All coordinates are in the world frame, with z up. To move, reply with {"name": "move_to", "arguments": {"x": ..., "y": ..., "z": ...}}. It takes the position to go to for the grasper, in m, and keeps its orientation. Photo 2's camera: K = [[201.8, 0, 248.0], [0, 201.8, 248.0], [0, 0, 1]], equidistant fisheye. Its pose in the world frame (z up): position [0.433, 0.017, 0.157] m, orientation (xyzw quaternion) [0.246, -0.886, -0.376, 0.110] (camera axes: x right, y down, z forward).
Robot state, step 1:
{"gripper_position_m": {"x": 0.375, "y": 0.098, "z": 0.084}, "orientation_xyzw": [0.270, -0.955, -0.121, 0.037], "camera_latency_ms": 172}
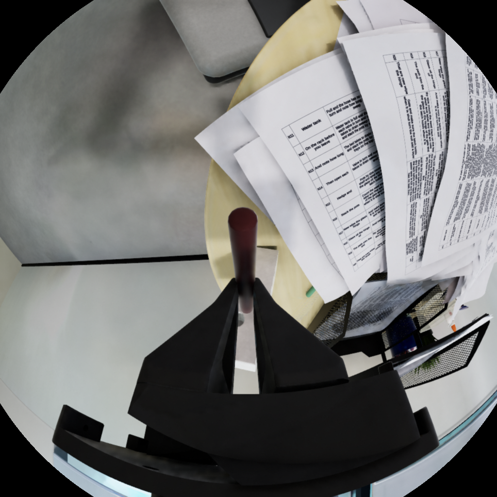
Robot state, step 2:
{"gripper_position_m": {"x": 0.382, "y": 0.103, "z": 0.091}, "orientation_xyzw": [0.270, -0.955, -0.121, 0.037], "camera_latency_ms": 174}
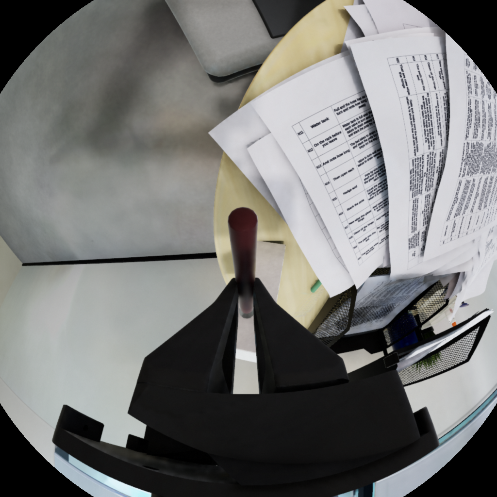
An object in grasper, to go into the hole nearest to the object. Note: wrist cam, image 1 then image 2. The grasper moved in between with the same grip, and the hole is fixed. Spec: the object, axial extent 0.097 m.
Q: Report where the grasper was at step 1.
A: {"x": 0.375, "y": 0.098, "z": 0.084}
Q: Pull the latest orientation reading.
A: [0.270, -0.955, -0.121, 0.037]
